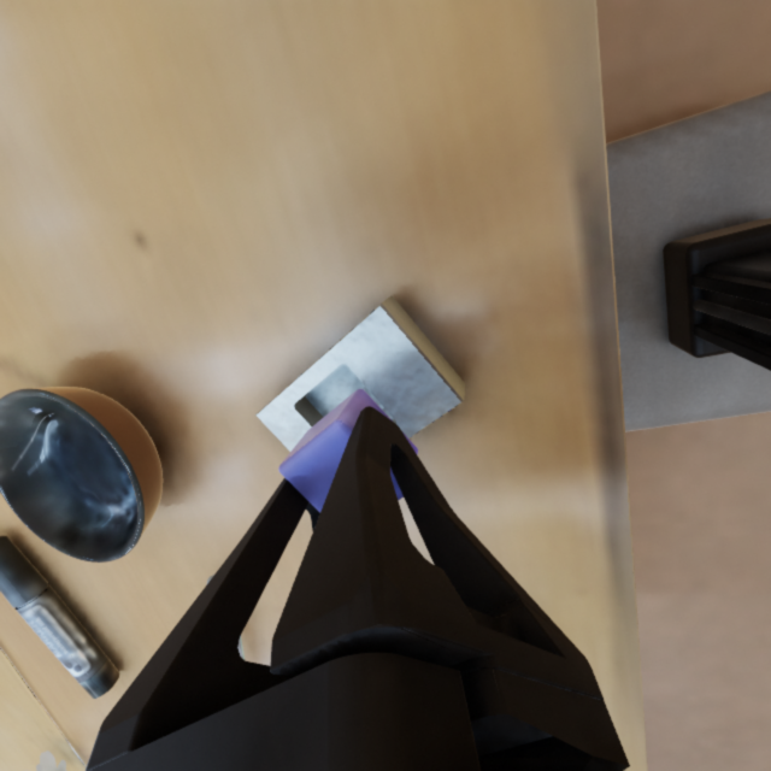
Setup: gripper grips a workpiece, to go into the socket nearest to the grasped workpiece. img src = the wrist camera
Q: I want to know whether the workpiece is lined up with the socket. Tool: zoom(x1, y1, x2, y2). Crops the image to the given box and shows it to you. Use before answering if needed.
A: zoom(260, 290, 530, 560)
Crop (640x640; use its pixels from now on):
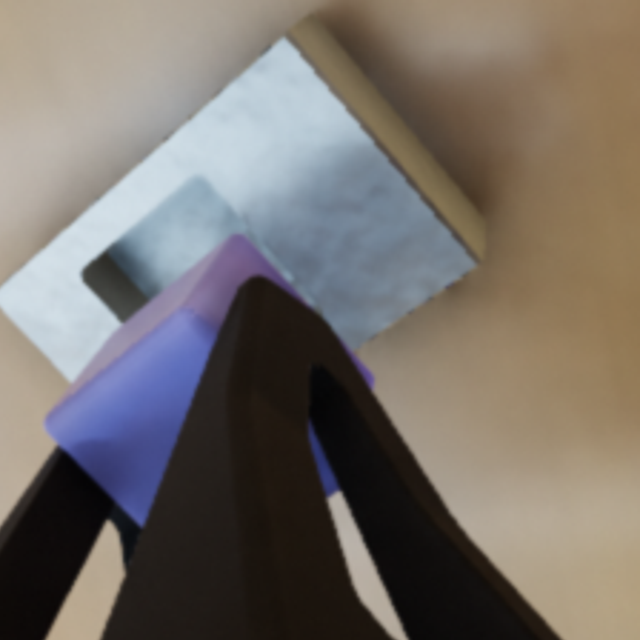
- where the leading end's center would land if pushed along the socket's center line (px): (266,309)
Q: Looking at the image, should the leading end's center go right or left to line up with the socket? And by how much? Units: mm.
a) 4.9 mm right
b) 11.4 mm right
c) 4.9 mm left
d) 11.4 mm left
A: d
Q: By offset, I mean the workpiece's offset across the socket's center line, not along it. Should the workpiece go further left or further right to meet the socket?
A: left
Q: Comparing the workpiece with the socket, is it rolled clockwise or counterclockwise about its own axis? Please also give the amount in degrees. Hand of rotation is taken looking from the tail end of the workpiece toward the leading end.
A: 1° counterclockwise
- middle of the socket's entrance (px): (199,295)
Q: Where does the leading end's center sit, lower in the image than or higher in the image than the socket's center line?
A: lower
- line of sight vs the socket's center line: 31°
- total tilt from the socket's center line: 1°
